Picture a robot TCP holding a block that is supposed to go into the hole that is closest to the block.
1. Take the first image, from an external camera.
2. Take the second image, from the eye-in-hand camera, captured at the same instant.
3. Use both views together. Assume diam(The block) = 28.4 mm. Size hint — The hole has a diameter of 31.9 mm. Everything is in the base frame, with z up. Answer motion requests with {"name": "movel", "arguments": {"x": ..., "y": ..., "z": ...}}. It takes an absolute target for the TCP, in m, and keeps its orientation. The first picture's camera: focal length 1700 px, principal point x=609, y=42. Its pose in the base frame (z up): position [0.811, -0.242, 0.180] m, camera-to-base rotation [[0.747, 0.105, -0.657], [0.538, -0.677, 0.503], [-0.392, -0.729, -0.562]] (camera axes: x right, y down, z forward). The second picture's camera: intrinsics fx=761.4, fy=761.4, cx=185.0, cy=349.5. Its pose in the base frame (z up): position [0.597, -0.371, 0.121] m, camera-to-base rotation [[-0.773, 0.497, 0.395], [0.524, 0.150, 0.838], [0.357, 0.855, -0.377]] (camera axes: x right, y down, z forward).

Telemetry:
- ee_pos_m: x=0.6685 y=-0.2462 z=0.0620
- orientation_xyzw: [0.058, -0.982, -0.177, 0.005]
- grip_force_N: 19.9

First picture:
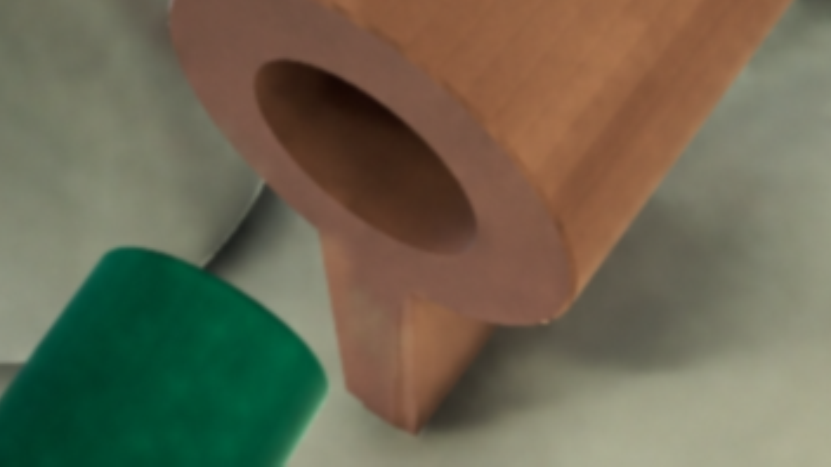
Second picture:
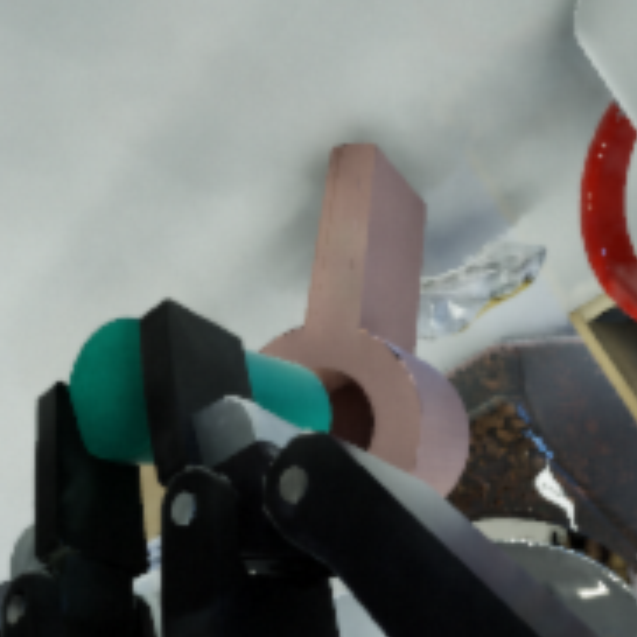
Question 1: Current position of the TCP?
x=0.6685 y=-0.2462 z=0.0620
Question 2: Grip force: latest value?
19.9 N
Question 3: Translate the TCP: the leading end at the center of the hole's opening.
{"name": "movel", "arguments": {"x": 0.6685, "y": -0.2211, "z": 0.0615}}
